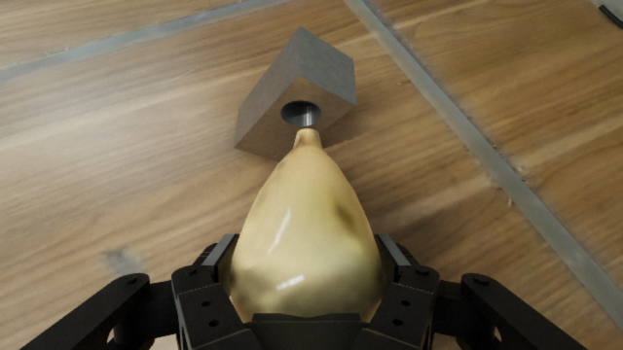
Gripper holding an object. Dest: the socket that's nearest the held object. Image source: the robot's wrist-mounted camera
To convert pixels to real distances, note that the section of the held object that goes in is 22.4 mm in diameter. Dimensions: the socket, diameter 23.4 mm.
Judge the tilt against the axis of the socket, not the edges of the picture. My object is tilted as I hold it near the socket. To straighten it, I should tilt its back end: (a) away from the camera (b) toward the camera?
b
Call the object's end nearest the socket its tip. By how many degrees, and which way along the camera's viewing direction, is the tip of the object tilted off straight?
8° toward the camera
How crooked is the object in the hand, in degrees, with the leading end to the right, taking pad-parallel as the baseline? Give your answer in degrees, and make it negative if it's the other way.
0
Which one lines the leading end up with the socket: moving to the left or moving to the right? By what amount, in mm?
Left, 3.9 mm
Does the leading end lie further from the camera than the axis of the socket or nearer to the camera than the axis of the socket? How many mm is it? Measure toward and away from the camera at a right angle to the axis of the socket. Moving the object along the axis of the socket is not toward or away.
Nearer, 0.1 mm
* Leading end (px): [307, 132]
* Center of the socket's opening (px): [301, 114]
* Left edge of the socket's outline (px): [280, 113]
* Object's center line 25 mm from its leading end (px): [307, 175]
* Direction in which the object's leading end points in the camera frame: [0.00, -0.95, 0.31]
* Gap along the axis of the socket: 12.2 mm
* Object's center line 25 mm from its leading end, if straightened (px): [307, 172]
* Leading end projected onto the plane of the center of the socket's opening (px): [308, 114]
